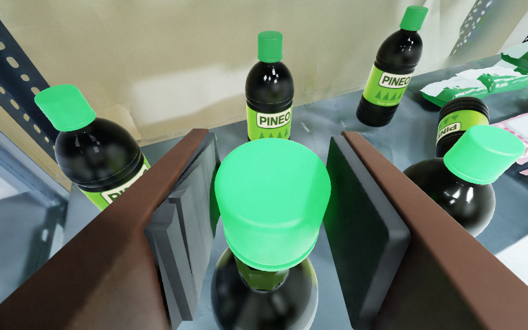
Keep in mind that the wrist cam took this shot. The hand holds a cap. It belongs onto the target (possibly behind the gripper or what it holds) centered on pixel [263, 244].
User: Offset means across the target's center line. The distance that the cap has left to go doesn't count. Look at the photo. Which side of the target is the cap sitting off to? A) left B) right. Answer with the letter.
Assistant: B
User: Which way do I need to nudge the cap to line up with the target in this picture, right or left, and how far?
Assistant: Left, 2.8 mm
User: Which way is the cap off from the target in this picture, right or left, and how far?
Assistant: Right, 2.8 mm
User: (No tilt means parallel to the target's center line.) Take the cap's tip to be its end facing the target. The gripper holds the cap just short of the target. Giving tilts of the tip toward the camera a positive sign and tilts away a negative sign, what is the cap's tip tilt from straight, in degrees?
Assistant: -2°
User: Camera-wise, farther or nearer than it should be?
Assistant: Nearer
